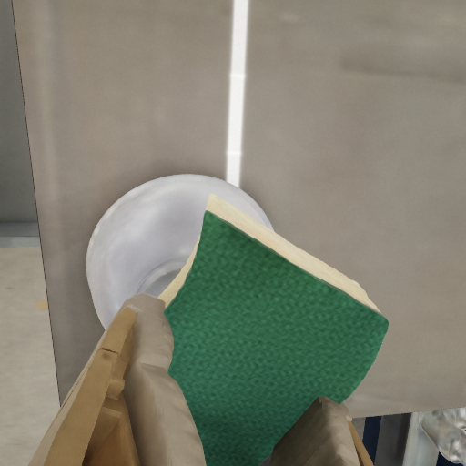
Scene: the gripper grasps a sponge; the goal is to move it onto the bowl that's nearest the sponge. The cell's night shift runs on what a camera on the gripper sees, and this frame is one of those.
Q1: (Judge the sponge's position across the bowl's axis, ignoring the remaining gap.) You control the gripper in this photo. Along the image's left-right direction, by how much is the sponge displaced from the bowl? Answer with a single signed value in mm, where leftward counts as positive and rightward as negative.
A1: -12.2 mm

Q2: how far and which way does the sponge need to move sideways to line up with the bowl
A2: 12.2 mm left

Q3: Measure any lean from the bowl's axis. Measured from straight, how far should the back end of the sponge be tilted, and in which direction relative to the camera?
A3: 4°, toward the camera

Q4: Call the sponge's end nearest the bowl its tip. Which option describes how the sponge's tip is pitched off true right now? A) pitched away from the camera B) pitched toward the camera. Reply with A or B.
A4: B

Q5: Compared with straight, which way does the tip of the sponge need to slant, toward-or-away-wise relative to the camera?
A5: Away from the camera

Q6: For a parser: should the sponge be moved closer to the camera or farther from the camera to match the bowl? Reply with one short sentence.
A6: It should be moved farther from the camera.

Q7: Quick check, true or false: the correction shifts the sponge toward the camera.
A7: False

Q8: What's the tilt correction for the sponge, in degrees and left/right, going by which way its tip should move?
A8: 9° left
